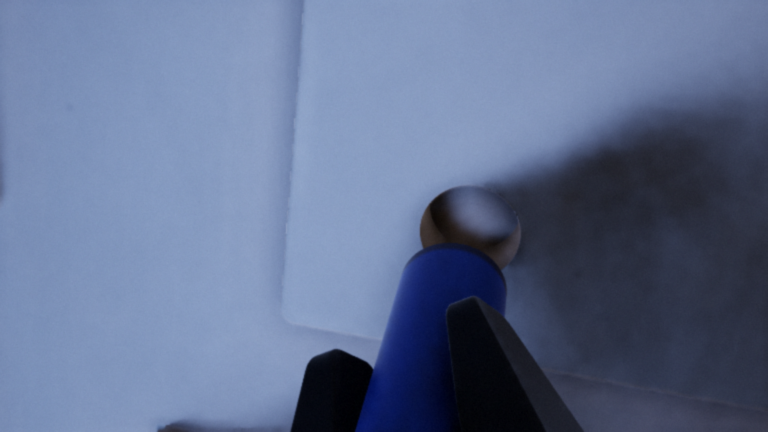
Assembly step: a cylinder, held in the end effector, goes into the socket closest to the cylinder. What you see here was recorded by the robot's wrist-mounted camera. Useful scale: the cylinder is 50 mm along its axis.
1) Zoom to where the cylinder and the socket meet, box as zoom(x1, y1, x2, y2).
zoom(290, 102, 620, 432)
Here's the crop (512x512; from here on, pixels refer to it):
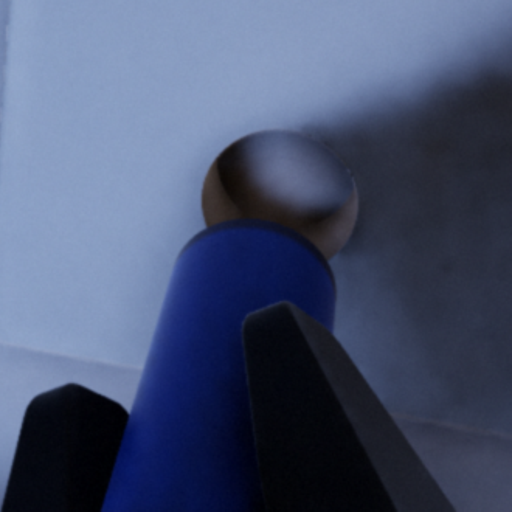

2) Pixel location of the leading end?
(253, 287)

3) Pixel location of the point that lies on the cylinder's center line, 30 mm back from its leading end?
(212, 494)

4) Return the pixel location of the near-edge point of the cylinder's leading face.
(268, 217)

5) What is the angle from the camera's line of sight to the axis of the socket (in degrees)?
22 deg

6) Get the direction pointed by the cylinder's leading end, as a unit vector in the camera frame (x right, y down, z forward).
[0.18, -0.47, 0.87]

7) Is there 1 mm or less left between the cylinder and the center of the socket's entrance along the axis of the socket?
no

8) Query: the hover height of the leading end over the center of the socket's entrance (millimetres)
17.0 mm

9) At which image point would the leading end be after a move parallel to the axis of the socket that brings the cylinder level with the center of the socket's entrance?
(267, 223)

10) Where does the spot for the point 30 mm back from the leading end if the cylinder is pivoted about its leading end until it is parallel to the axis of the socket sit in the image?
(217, 450)

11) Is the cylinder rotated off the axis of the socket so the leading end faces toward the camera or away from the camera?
toward

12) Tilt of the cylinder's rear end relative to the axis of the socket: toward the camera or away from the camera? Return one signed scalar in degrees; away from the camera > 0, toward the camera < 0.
8

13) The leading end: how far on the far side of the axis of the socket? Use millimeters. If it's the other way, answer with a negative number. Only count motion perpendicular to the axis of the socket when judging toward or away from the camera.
2.5

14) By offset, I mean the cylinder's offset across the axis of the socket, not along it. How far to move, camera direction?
2.5 mm toward the camera.

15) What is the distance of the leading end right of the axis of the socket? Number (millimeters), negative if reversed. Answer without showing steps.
-0.8

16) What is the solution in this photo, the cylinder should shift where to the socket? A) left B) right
B

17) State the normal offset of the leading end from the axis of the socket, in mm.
2.6 mm
